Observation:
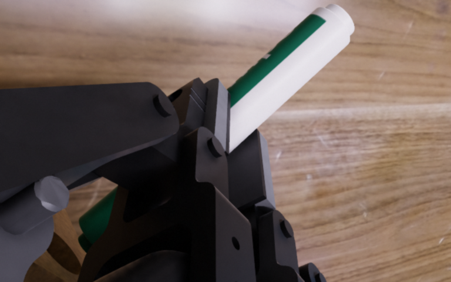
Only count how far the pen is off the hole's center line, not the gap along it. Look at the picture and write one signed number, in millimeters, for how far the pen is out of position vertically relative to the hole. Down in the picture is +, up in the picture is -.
+6 mm

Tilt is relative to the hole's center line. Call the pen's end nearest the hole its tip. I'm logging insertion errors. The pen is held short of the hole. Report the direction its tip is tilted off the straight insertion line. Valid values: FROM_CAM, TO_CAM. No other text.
FROM_CAM

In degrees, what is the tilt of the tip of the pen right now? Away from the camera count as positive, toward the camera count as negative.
+5°

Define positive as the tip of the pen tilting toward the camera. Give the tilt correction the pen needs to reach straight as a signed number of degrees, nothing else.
5

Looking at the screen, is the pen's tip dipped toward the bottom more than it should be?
Yes

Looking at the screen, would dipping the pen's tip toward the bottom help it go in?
No
